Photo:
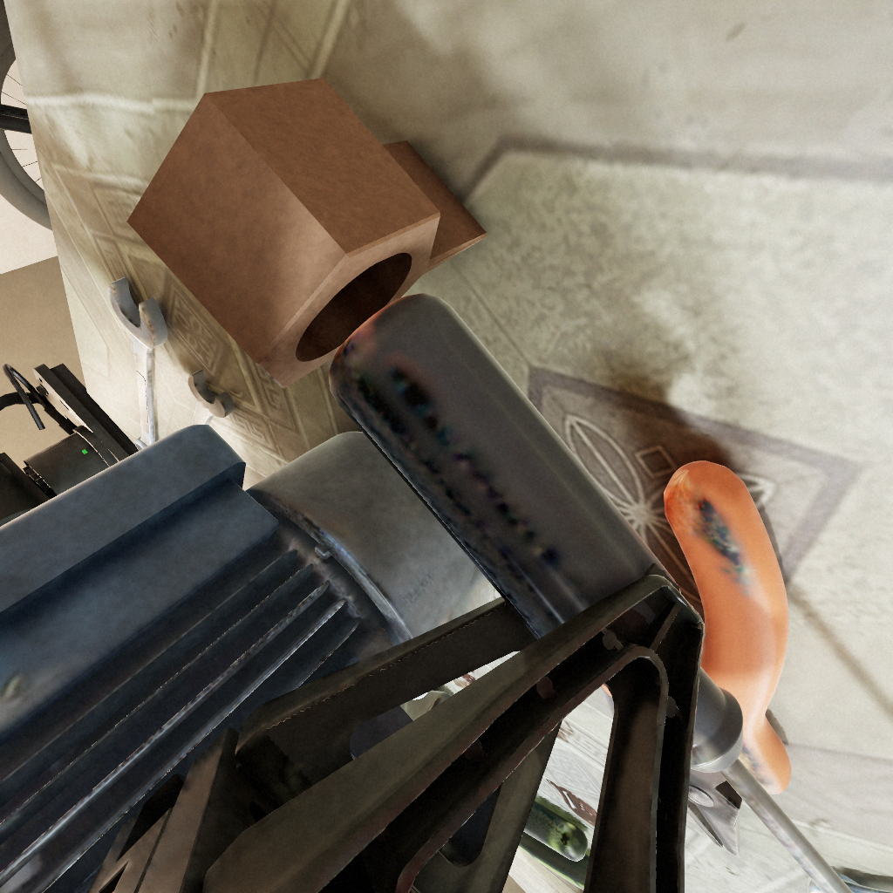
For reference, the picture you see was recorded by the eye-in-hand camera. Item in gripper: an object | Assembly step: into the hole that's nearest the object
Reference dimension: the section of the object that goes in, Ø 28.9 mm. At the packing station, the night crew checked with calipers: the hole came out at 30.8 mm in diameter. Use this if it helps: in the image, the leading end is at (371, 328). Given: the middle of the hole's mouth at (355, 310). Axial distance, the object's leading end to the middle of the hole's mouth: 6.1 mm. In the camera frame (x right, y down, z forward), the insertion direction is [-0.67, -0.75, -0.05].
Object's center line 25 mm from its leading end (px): (454, 428)
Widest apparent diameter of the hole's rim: 153 px
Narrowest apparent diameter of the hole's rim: 43 px
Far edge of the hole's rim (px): (367, 323)
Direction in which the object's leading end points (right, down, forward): [-0.64, -0.77, -0.05]
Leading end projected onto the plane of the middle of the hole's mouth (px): (350, 304)
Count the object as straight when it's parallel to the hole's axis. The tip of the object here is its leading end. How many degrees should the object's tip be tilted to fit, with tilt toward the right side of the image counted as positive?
-2°
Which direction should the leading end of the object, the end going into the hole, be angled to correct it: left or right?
left
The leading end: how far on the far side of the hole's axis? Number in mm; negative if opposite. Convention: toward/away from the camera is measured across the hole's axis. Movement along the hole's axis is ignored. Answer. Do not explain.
-5.1
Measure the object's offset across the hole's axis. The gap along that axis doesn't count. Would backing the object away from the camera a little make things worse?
No
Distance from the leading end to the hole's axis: 5.1 mm
